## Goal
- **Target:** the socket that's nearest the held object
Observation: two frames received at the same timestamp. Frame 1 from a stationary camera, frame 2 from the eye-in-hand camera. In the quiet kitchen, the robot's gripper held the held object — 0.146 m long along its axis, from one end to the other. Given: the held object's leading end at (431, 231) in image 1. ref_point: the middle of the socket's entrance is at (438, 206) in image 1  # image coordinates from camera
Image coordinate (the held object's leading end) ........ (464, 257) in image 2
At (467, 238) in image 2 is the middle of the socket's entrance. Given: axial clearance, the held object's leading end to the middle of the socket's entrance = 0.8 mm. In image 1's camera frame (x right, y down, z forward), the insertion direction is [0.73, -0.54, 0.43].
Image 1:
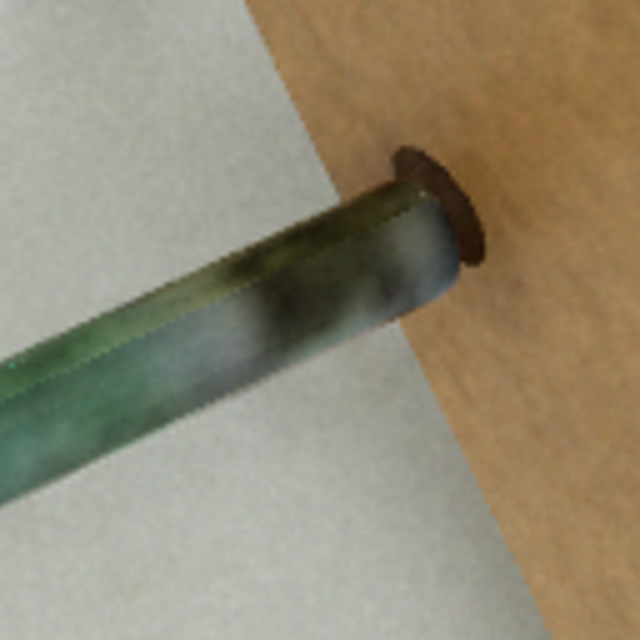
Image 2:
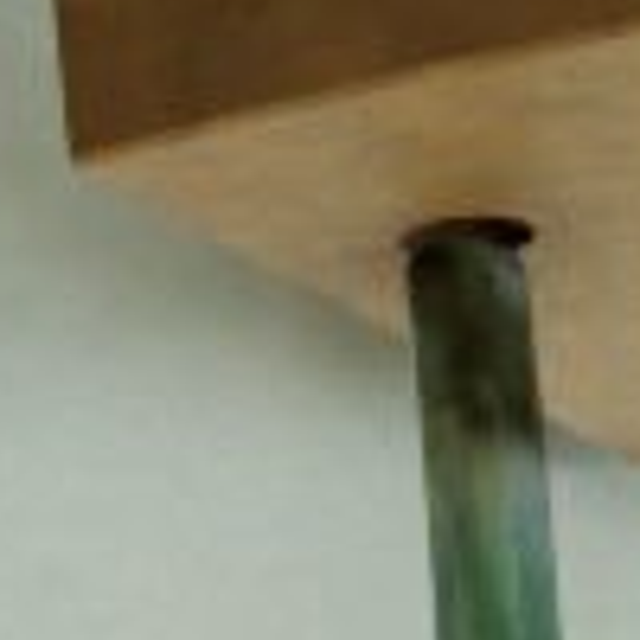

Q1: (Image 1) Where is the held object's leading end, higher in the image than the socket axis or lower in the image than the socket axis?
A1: lower
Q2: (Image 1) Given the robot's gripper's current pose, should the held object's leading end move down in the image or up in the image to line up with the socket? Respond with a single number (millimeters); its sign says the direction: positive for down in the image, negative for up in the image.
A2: -1.0
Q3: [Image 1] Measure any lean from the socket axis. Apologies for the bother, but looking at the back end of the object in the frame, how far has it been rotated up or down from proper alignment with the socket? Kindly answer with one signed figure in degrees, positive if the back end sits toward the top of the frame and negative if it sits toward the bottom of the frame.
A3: +9.1°
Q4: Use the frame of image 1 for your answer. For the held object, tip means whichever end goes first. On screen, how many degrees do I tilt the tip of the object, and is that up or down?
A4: 9.1°, up
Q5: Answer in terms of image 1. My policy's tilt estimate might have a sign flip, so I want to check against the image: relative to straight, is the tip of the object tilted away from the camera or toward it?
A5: The tip is tilted away from the camera.
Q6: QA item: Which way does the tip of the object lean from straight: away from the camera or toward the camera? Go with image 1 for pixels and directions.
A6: The tip leans 7.7° away from the camera.
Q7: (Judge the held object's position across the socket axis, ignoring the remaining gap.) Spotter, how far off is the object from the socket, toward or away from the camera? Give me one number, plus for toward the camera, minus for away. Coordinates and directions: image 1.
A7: -1.6 mm
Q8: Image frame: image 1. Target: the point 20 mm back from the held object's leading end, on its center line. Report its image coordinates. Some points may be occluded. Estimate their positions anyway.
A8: (187, 346)
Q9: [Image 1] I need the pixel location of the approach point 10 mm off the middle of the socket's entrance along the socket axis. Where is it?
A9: (324, 289)
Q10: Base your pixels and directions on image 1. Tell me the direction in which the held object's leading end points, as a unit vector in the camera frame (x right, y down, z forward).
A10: [0.75, -0.37, 0.55]
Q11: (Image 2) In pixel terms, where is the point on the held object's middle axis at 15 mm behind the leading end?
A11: (480, 444)
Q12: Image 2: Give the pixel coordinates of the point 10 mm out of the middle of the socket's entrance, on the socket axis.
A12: (482, 373)
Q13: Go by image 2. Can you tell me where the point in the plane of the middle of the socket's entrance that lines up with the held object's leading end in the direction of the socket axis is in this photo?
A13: (463, 247)
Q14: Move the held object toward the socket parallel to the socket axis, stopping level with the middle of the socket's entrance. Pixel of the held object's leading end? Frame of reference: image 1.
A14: (440, 225)
